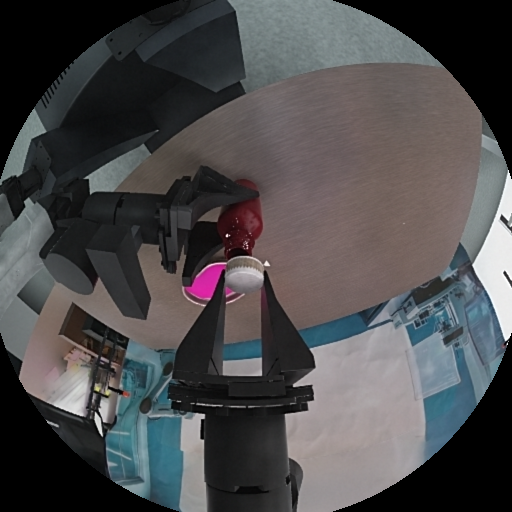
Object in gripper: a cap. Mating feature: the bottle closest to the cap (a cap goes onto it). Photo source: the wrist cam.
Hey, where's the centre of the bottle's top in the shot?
x=237, y=256
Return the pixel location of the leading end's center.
x=244, y=268
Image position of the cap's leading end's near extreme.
x=245, y=255
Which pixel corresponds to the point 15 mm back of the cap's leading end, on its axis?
x=243, y=284
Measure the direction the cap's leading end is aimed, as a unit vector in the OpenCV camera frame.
[-0.01, -0.74, 0.68]
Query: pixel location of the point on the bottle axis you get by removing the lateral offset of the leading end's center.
x=236, y=279
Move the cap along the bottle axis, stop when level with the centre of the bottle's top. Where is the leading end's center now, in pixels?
x=245, y=245
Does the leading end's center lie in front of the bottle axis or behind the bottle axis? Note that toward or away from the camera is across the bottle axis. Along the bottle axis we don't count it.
In front
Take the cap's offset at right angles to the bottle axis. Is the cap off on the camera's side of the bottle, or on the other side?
the camera's side
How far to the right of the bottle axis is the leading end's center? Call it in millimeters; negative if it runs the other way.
6
